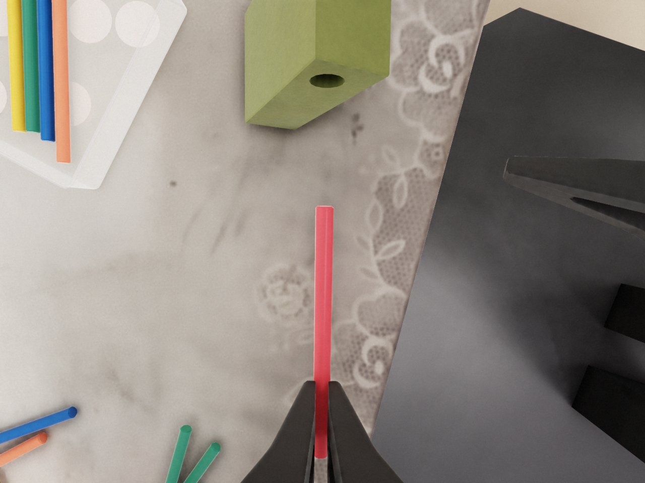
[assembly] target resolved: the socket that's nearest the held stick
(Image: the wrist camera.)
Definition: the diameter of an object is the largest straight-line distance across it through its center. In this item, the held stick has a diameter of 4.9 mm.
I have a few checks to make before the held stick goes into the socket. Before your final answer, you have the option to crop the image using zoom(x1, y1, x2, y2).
zoom(200, 30, 500, 330)
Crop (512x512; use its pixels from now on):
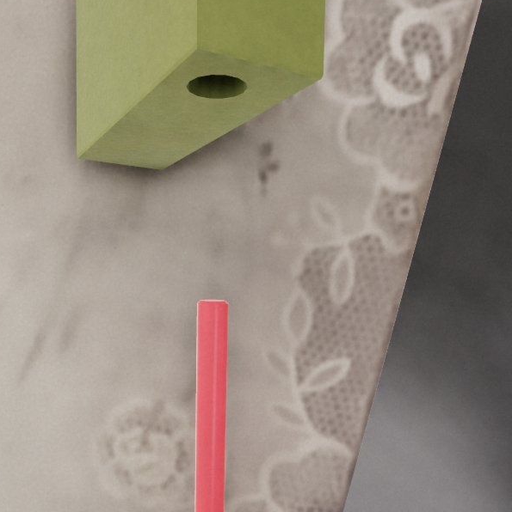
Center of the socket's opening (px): [216, 87]
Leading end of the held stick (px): [212, 300]
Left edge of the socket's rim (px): [186, 87]
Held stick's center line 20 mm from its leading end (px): [210, 424]
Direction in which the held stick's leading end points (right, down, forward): [0.01, -0.99, -0.17]
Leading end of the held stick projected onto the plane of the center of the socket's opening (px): [215, 78]
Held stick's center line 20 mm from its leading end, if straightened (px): [211, 427]
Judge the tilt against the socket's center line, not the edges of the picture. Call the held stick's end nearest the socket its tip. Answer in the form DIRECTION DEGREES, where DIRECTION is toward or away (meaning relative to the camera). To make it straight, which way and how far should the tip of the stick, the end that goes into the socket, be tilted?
away 6
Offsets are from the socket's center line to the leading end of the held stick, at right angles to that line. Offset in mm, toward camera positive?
3 mm
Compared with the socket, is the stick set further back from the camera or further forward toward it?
Further forward
